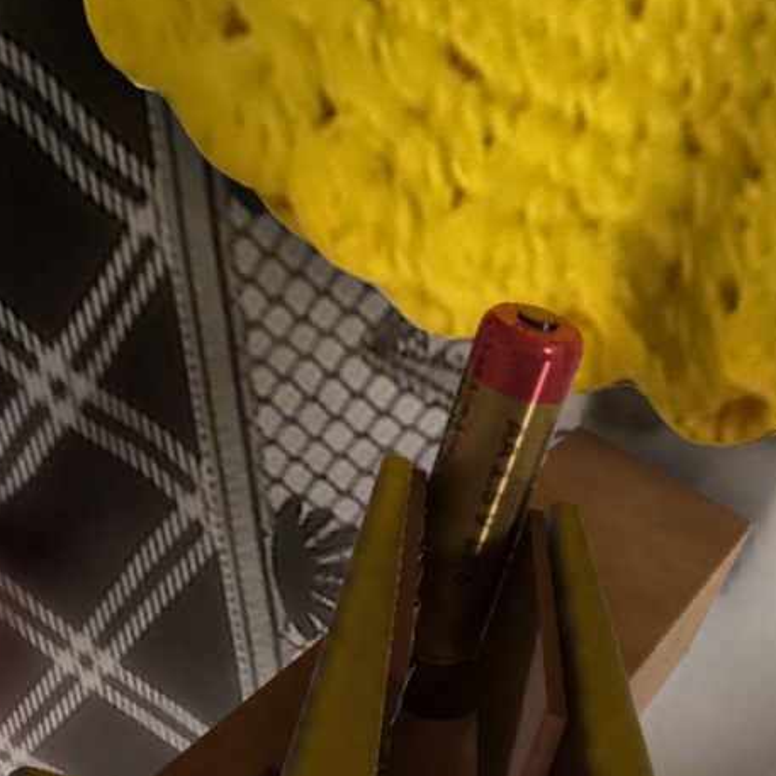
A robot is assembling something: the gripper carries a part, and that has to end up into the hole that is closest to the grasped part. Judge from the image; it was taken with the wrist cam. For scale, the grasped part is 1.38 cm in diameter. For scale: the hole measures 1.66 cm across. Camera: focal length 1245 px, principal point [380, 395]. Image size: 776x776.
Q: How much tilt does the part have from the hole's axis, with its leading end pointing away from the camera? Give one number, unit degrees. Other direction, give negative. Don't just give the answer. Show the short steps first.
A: If it were straight, the part would be seen about 48° from end-on
It's seen about 57° from end-on
Its rear end leans 57 - 48 = 9° farther from the camera, so its leading end points closer to the camera
Answer: -9
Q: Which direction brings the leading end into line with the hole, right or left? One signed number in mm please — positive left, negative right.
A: -1.7
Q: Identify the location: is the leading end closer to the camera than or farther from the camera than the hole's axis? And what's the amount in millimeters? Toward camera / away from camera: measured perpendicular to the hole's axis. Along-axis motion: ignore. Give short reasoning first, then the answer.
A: Leading end at [429, 635], hole at [428, 674]
Gap along the axis ≈ 4.4 mm
Pushed straight in, it lands at [421, 657]
Its miss has a component of 13.7 px farther from the camera
Scale that way ≈ 4.92 px/mm
Offset = 13.7 / 4.92 = 2.8 mm
Answer: Farther, 2.8 mm
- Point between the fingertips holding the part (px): [454, 565]
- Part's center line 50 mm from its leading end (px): [539, 314]
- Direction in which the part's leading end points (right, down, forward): [-0.26, 0.88, 0.40]
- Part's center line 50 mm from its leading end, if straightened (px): [534, 338]
